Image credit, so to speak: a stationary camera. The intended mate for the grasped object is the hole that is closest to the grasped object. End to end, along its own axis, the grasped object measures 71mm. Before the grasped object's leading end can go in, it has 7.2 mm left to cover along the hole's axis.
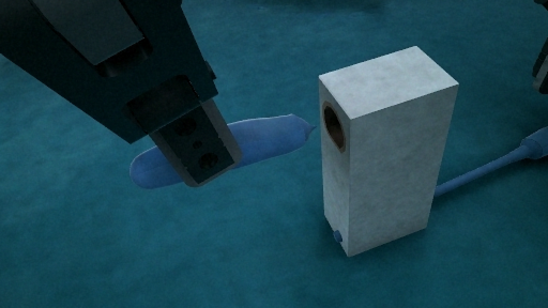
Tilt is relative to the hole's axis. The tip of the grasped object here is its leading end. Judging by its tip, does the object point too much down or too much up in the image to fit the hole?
down
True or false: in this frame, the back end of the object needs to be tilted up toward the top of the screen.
False
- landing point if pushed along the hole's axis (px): (334, 120)
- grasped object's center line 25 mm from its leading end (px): (255, 141)
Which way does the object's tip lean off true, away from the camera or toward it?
Away
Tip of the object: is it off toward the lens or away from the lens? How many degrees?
Away from the lens, 5°
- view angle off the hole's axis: 72 deg
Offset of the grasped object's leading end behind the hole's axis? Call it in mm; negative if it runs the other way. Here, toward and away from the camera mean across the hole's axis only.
-3.7
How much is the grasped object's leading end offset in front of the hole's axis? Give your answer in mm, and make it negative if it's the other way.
+3.7
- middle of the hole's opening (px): (333, 127)
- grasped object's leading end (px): (317, 126)
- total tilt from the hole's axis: 7 deg
